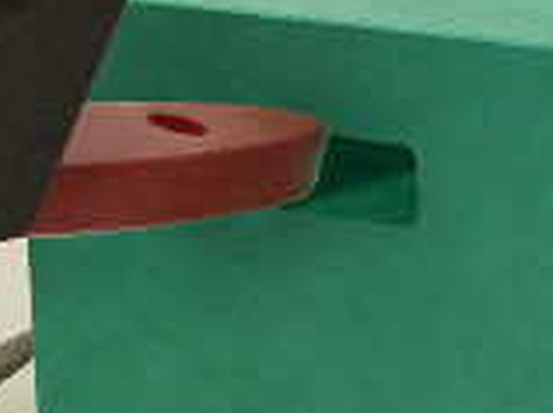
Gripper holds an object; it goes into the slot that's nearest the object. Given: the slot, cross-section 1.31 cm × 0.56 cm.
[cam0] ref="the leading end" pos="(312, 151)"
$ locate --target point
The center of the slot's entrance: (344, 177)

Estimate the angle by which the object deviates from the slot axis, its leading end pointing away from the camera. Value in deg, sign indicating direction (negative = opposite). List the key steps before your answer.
If it were straight, the object would be seen about 43° from end-on
It's seen about 41° from end-on
Its back end leans 43 - 41 = 2° nearer to the camera, so its leading end points further from the camera
Answer: 2
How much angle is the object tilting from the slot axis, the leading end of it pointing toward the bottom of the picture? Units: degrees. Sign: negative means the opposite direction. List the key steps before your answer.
Leading end at (312, 151)
20 mm back along its center line: (112, 163)
If it were straight, that would be at (110, 207)
The difference has a component of 41.3 px toward the top of the picture
At about 15.35 px/mm, that's 41.3 / 15.35 = 2.7 mm
Its back end leans asin(2.7 / 20) = 8° that way, so its leading end points toward the bottom of the picture
Answer: 8
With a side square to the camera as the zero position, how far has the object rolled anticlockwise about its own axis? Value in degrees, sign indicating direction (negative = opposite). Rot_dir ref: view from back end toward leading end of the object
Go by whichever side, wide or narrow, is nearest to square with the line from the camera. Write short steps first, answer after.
Across its leading end, its midline runs from (303, 186) to (320, 116)
Square to the camera, that would run from (314, 188) to (310, 114)
So it's rolled about 22° clockwise
Answer: -22
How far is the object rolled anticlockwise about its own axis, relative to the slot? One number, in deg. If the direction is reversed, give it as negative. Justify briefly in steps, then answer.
Across its leading end, its midline runs from (303, 186) to (320, 116)
Matched to the slot, that would run from (310, 188) to (314, 114)
So it's rolled about 14° clockwise
Answer: -14
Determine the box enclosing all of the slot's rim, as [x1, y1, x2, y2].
[269, 127, 419, 228]
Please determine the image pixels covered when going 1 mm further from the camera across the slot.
10.9
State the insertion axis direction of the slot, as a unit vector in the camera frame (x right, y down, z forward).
[0.63, -0.18, 0.76]
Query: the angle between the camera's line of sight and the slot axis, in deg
43
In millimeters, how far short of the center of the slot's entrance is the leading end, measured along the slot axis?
2.6 mm
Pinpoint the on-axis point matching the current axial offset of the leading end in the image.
(318, 184)
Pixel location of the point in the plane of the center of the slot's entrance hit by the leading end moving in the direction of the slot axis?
(337, 144)
